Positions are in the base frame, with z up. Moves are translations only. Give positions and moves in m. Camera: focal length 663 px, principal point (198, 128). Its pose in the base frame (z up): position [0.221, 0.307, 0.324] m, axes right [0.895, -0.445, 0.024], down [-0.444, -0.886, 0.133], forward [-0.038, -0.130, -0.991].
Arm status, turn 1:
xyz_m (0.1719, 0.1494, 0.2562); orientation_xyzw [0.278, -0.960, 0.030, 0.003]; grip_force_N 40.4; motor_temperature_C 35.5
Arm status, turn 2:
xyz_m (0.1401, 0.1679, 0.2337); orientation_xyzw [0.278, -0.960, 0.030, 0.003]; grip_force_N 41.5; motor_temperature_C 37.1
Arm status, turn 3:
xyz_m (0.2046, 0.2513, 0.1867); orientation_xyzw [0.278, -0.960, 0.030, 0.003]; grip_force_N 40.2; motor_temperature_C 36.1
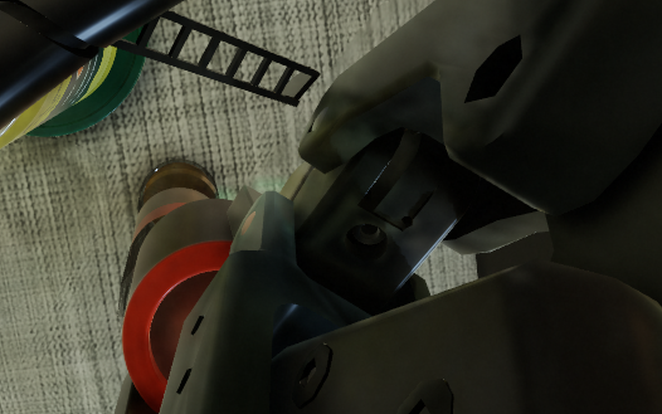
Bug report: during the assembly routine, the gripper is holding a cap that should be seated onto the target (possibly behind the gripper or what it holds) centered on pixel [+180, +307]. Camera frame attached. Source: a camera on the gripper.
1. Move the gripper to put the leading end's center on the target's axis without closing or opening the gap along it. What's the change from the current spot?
(-0.0134, -0.0076, 0.0000)
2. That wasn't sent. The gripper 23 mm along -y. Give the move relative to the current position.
(0.0000, -0.0230, 0.0000)
